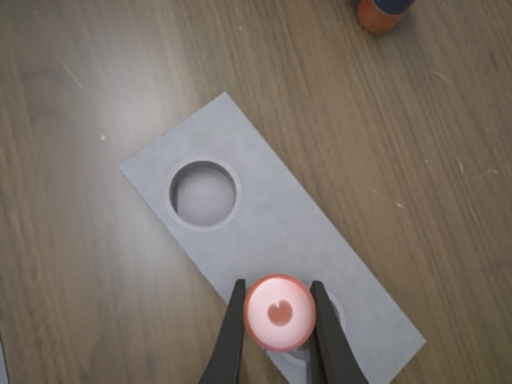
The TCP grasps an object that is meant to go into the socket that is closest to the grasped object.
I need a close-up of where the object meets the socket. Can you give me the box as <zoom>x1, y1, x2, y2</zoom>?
<zoom>150, 174, 360, 384</zoom>
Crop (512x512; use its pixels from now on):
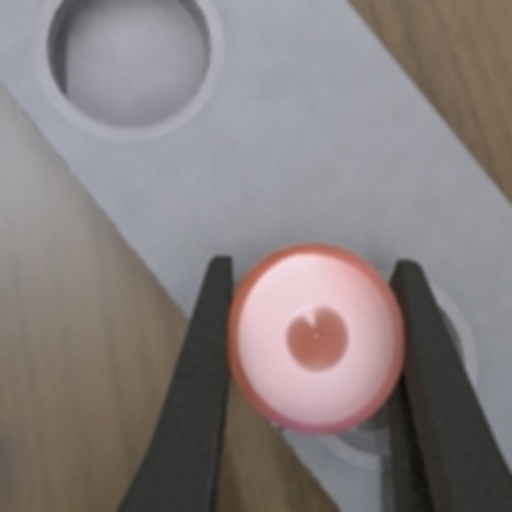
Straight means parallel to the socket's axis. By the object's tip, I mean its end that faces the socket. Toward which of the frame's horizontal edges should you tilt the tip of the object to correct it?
Toward the top edge
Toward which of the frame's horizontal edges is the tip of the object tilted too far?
Toward the bottom edge
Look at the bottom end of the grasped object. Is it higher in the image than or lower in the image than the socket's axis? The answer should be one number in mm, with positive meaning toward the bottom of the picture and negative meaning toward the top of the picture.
-10
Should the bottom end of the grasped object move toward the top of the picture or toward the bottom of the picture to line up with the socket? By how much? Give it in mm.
down, 10 mm
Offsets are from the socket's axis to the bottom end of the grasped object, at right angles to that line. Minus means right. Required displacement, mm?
-17 mm
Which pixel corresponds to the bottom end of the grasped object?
[305, 323]
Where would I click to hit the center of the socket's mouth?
[388, 368]
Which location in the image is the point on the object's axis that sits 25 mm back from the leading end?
[315, 337]
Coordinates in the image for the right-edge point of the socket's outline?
[465, 365]
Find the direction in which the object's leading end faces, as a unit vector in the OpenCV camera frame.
[0.00, 0.27, 0.96]
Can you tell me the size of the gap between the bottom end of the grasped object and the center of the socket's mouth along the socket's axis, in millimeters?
5 mm
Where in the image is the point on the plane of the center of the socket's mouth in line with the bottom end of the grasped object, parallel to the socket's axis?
[299, 317]
